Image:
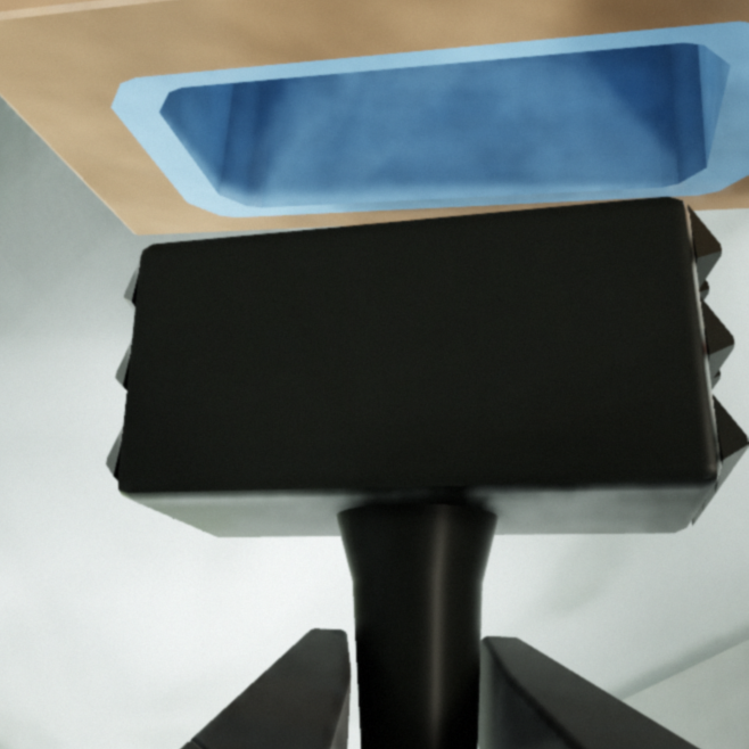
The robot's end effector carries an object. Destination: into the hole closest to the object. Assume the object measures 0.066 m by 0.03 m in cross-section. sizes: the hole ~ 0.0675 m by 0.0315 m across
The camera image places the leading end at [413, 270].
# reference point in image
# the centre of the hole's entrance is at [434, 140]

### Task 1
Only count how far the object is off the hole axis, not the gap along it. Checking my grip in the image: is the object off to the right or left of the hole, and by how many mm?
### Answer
Left, 2 mm
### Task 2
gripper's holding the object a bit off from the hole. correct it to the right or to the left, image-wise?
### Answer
to the right
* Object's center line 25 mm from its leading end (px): [415, 473]
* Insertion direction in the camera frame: [0.08, -0.94, 0.34]
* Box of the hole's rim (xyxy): [143, 37, 736, 209]
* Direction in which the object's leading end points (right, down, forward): [0.03, -0.93, 0.36]
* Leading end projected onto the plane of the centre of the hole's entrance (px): [420, 138]
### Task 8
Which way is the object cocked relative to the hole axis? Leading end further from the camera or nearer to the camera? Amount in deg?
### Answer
Further, 0.4°
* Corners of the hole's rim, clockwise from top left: [143, 90], [736, 37], [702, 185], [229, 209]
